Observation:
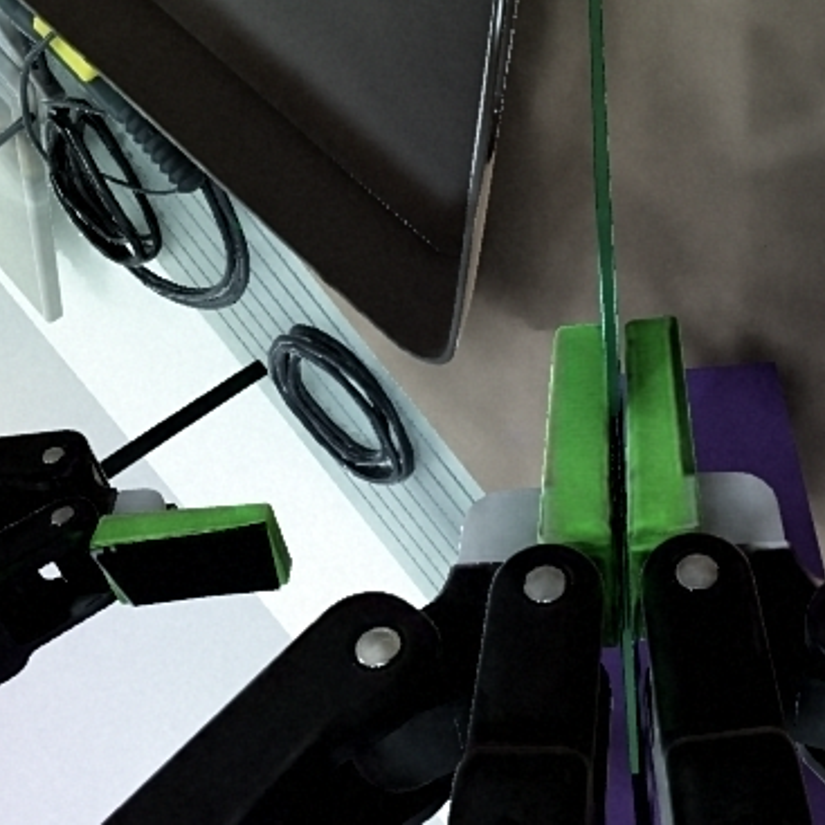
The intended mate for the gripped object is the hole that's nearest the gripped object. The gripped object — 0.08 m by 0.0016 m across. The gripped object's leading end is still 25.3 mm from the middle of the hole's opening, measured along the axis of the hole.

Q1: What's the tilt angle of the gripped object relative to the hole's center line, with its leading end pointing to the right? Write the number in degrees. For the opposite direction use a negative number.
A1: 0

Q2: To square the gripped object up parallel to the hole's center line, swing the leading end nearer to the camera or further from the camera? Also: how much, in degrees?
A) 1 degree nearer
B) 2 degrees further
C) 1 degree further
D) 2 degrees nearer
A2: B

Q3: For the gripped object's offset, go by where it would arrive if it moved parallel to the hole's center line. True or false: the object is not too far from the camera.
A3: True

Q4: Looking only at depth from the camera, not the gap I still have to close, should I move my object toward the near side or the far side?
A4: Toward the far side.

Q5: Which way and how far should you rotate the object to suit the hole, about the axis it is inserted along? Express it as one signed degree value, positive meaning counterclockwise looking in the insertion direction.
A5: +2°

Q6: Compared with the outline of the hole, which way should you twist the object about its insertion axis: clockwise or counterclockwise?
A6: Twist it counterclockwise.
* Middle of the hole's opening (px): (628, 634)
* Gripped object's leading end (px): (626, 579)
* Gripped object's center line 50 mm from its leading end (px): (616, 400)
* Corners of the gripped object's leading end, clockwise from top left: (615, 430), (622, 429), (639, 772), (630, 773)
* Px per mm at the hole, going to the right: 4.7
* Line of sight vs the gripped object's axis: 36 degrees
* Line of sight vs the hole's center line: 32 degrees
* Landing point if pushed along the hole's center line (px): (629, 649)
